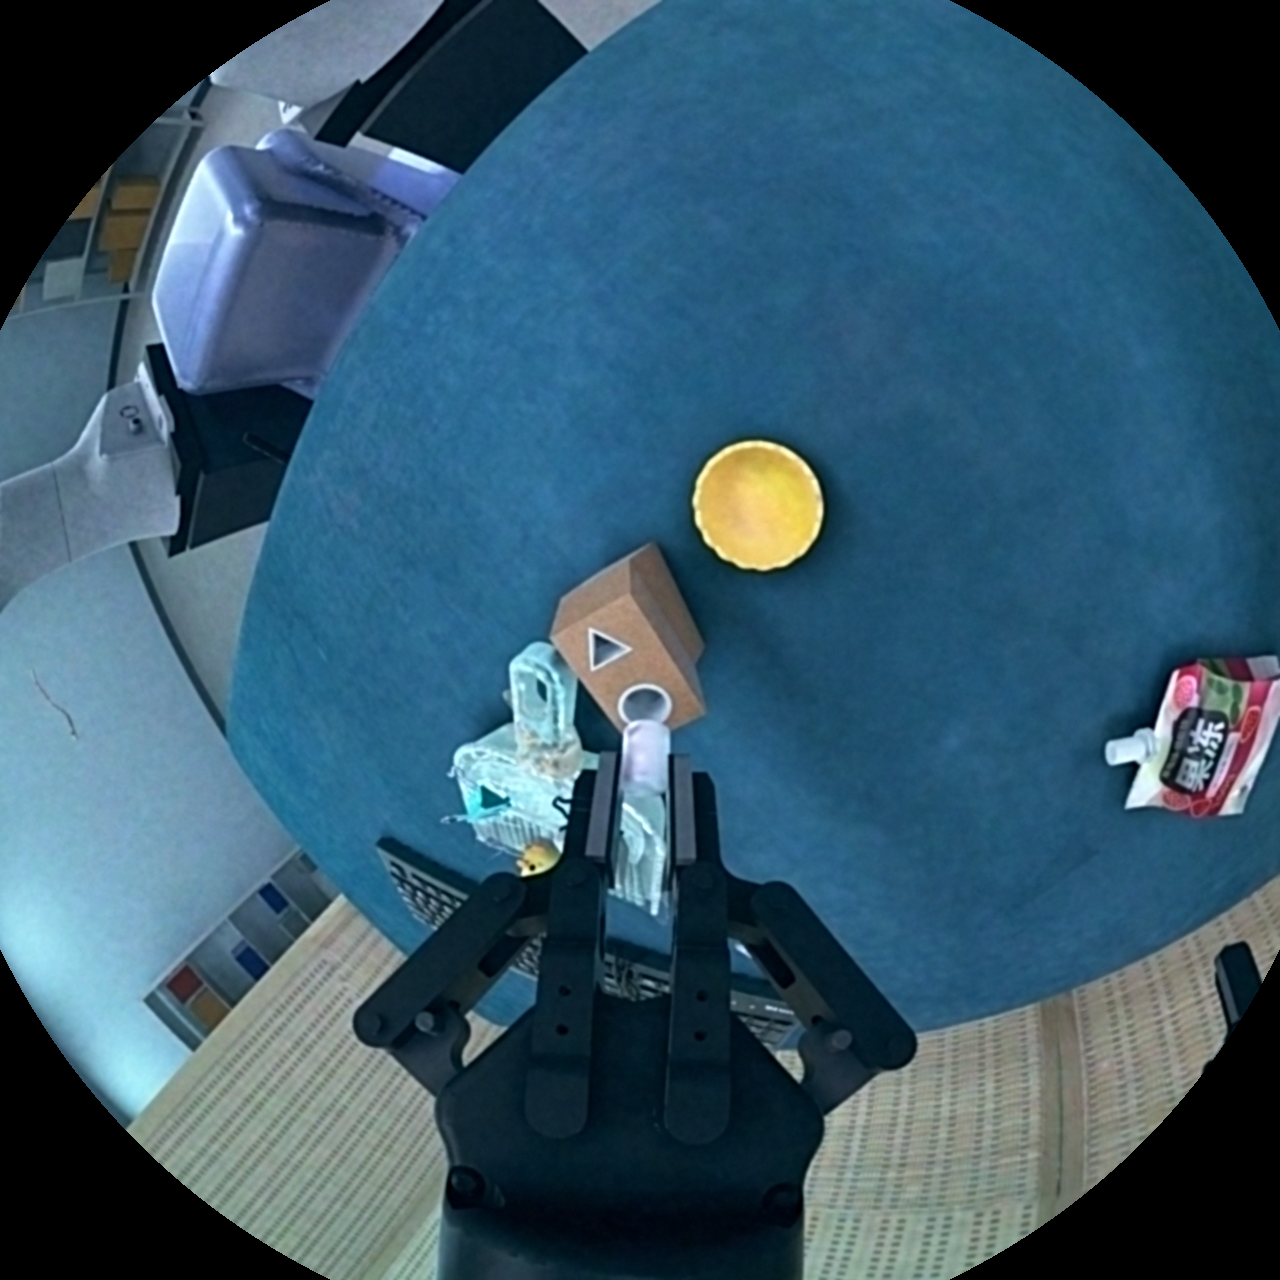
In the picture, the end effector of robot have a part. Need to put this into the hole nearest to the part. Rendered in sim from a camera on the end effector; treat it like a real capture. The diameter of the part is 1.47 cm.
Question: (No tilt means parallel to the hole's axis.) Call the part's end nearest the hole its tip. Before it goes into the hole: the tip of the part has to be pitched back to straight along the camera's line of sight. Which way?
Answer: Away from the lens
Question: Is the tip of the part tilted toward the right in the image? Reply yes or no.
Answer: yes
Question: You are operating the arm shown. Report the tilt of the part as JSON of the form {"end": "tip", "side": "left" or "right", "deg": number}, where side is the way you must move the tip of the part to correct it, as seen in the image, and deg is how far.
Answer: {"end": "tip", "side": "left", "deg": 6}
